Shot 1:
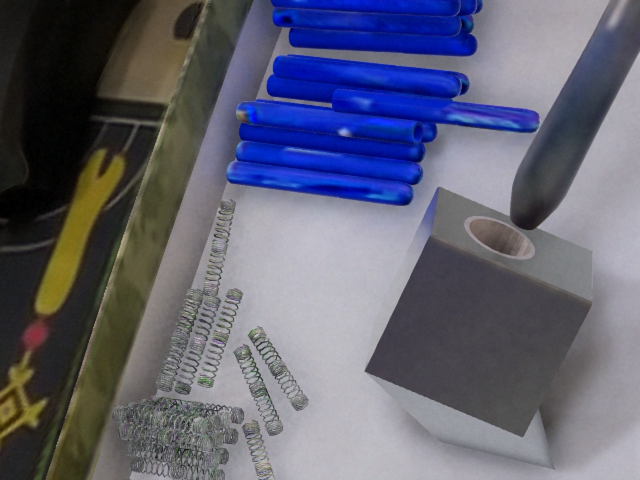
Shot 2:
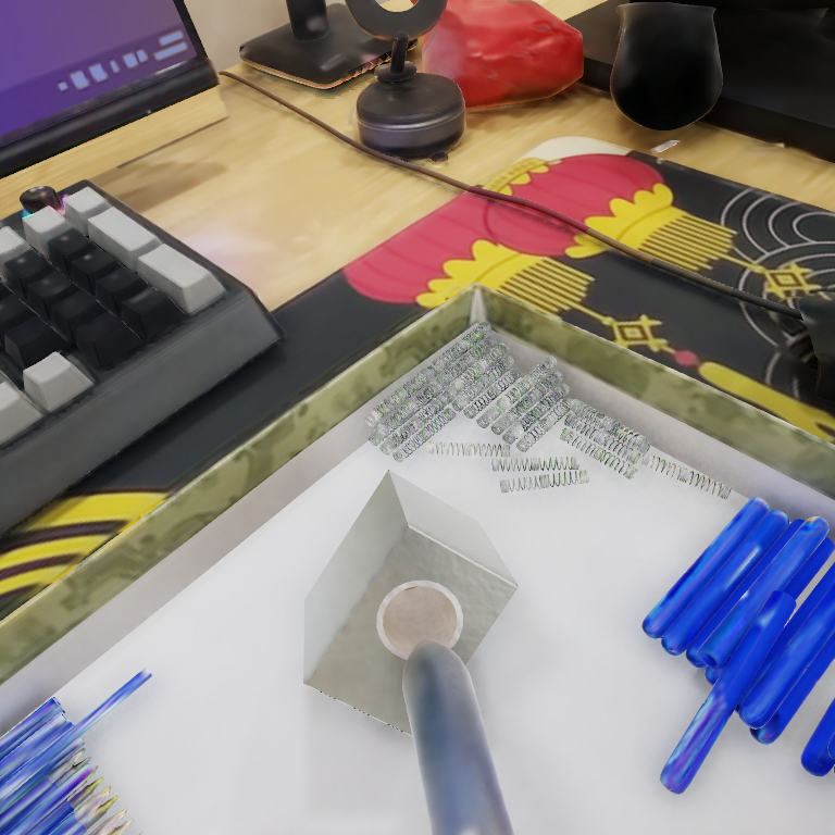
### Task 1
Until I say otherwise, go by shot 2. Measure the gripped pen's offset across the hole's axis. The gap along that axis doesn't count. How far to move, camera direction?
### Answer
5.3 mm toward the camera.
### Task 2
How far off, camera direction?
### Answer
5.3 mm too far from the camera.
